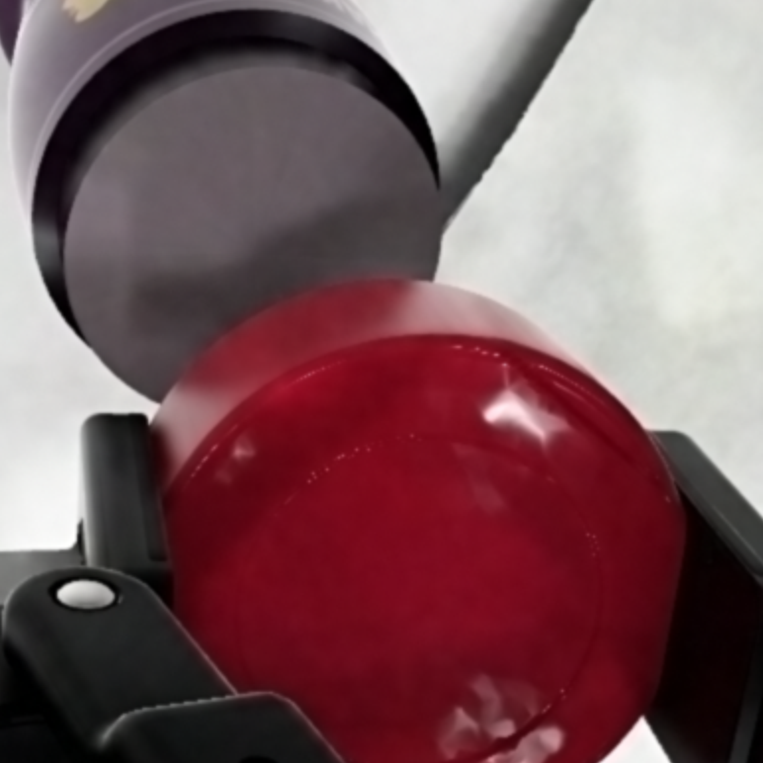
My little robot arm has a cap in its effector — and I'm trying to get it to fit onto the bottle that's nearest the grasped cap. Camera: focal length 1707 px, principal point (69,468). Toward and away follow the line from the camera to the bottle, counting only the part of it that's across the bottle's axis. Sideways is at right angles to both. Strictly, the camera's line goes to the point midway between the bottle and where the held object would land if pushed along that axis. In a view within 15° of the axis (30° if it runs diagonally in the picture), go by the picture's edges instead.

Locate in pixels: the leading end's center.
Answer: (372,520)
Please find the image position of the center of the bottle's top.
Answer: (254,253)
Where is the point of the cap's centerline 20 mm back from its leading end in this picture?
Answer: (416,605)
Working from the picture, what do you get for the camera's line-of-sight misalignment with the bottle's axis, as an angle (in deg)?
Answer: 26°
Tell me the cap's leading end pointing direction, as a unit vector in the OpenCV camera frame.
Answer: [-0.03, -0.35, 0.94]
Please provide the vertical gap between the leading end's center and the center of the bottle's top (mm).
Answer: 30.8 mm
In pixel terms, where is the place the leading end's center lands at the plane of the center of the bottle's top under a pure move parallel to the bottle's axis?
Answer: (310,376)
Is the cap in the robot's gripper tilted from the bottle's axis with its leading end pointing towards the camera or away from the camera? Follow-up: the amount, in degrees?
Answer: away, 11°
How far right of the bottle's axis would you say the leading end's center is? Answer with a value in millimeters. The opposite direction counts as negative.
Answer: 0.3
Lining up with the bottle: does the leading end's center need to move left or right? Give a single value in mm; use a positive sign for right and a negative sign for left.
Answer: -0.3
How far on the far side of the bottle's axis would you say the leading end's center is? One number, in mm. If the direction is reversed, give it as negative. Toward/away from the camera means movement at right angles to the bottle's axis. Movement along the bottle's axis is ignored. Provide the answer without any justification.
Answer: 17.3
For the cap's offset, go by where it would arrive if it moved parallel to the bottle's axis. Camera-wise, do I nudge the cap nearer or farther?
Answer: nearer
